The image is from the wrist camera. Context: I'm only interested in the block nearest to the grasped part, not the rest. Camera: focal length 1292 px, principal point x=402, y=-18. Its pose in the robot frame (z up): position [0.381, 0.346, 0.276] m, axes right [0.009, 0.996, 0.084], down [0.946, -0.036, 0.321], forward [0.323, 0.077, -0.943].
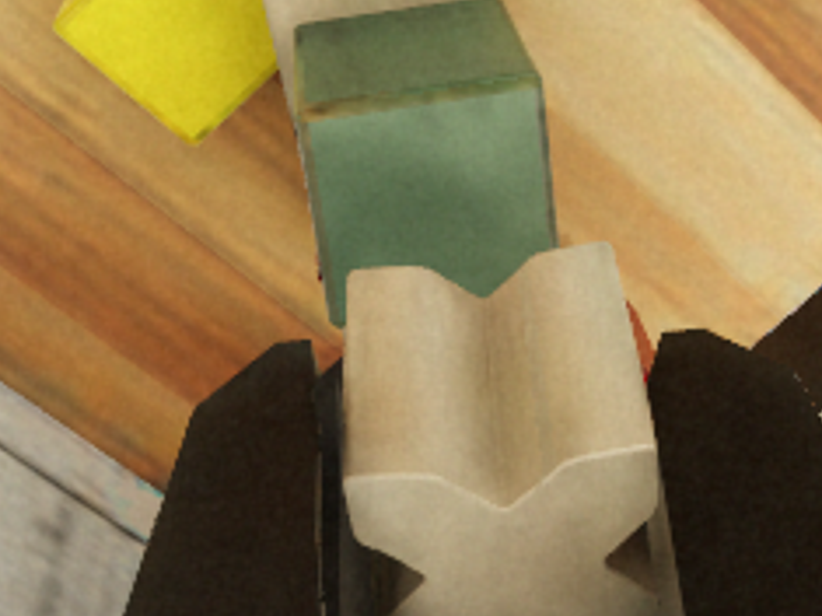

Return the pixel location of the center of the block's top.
x=434, y=208
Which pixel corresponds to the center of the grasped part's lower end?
x=490, y=353
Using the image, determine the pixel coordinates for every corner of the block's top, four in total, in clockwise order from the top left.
x=292, y=111, x=545, y=74, x=566, y=298, x=330, y=335
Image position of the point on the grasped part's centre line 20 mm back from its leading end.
x=507, y=526
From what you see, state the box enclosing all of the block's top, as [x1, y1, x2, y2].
[292, 74, 566, 335]
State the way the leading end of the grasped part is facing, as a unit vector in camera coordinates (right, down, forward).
[-0.01, -0.46, 0.89]
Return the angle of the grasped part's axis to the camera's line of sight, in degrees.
44°
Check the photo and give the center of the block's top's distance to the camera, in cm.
15.4 cm
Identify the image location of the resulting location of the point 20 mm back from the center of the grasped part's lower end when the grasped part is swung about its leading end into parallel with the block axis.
x=526, y=498
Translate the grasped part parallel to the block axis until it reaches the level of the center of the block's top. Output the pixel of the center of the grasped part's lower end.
x=453, y=206
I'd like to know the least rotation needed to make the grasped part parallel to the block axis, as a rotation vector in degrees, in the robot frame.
[-4, -9, 0]
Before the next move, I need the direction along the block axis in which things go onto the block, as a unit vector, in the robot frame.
[0.00, 0.00, -1.00]
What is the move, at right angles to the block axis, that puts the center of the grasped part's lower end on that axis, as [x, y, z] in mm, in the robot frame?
[0.1, -2.2, 0.0]
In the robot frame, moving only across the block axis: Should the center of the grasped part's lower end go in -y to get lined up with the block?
Yes
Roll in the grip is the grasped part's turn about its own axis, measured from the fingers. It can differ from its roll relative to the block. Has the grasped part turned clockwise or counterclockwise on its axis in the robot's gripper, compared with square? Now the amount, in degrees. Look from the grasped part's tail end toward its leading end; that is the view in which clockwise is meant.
0°
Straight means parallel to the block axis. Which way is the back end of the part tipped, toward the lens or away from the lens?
Away from the lens
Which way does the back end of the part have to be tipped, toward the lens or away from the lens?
Toward the lens
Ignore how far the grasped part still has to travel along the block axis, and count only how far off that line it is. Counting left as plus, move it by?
2.2 mm
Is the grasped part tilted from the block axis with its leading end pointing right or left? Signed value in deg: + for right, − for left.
6
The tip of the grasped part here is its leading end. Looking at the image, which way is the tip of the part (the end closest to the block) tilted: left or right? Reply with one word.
right
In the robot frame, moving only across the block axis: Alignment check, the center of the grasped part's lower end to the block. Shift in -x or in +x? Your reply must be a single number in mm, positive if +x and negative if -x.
0.1
